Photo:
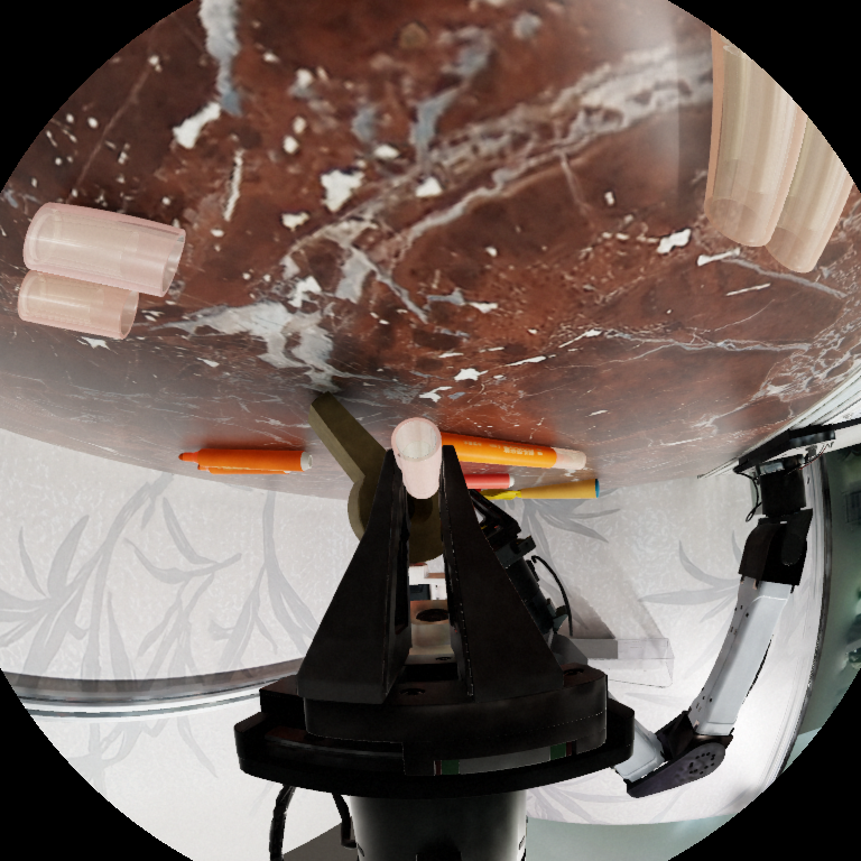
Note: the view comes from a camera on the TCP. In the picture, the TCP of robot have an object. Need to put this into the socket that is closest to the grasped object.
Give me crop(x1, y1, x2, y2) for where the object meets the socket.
crop(370, 410, 540, 580)
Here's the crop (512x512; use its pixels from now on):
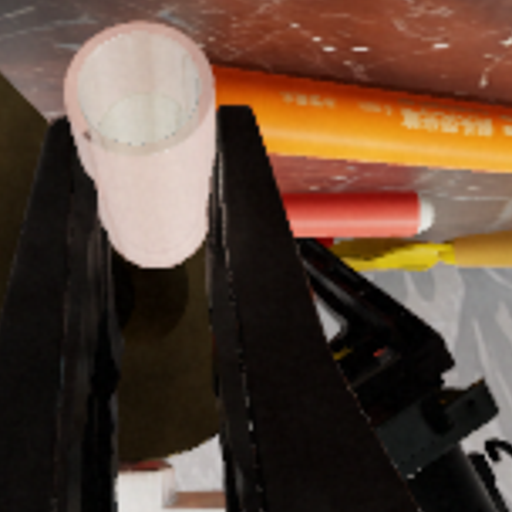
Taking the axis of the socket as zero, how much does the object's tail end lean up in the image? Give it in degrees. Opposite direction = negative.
18
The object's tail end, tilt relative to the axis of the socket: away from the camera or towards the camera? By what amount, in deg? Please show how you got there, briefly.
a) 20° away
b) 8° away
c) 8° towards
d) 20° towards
Leading end at (156, 213)
30 mm back along its center line: (142, 112)
If it were straight, that would be at (267, 175)
The difference has a component of 91.2 px towards the camera
At about 8.99 px/mm, that's 91.2 / 8.99 = 10.1 mm
Its tail end leans asin(10.1 / 30) = 20° that way, so its leading end points away from the camera
So: d
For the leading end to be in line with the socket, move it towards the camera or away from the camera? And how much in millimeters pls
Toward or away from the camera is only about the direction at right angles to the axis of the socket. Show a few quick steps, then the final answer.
Leading end at (156, 213), socket at (136, 288)
Gap along the axis ≈ 9.3 mm
Pushed straight in, it lands at (131, 222)
Its miss has a component of 10.8 px away from the camera
Scale that way ≈ 6.95 px/mm
Offset = 10.8 / 6.95 = 1.6 mm
So: 1.6 mm towards
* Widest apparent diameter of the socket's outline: 114 px
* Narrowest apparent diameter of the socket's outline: 106 px
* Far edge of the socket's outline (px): (187, 275)
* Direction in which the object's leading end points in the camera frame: [0.03, 0.47, 0.88]
